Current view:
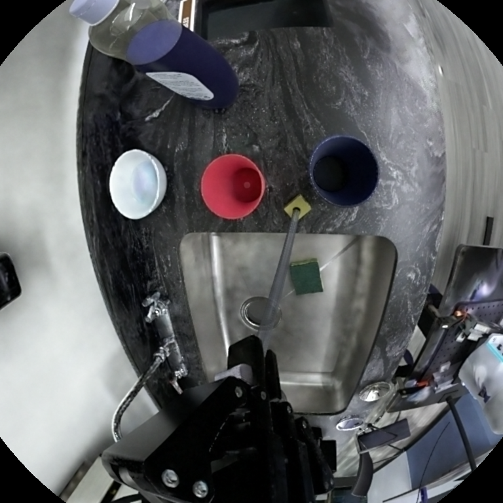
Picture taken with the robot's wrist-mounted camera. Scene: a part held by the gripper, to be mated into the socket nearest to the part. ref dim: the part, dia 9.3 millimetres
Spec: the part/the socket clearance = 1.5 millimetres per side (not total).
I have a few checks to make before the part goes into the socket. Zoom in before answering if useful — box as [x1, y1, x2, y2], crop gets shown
[250, 160, 350, 260]
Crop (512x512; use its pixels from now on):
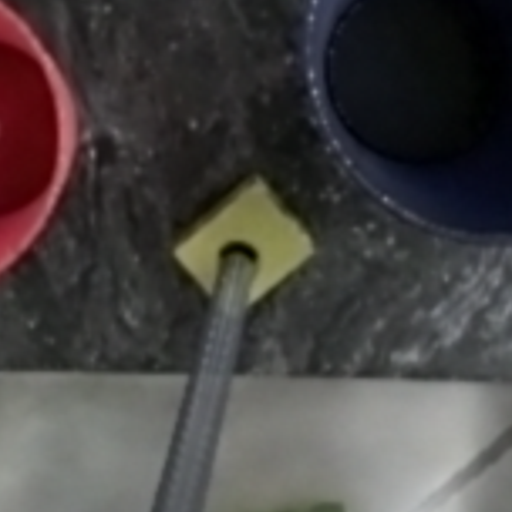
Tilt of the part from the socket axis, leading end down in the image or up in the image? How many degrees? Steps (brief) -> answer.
Leading end at (236, 269)
50 mm back along its center line: (214, 363)
If it were straight, that would be at (233, 302)
The difference has a component of 64.8 px down in the image
At about 4.38 px/mm, that's 64.8 / 4.38 = 14.8 mm
Its rear end leans asin(14.8 / 50) = 17° that way, so its leading end points up in the image
Answer: 17° up
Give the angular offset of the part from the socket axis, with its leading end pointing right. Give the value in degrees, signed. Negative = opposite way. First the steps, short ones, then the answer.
Leading end at (236, 269)
50 mm back along its center line: (214, 363)
If it were straight, that would be at (233, 302)
The difference has a component of 16.7 px left
At about 4.48 px/mm, that's 16.7 / 4.48 = 3.7 mm
Its rear end leans asin(3.7 / 50) = 4° that way, so its leading end points right
Answer: 4
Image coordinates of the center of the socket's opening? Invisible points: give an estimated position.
(237, 263)
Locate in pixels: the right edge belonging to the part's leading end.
(253, 271)
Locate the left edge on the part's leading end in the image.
(218, 268)
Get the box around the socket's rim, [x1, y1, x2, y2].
[215, 240, 260, 285]
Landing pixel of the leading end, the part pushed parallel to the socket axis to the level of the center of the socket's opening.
(236, 268)
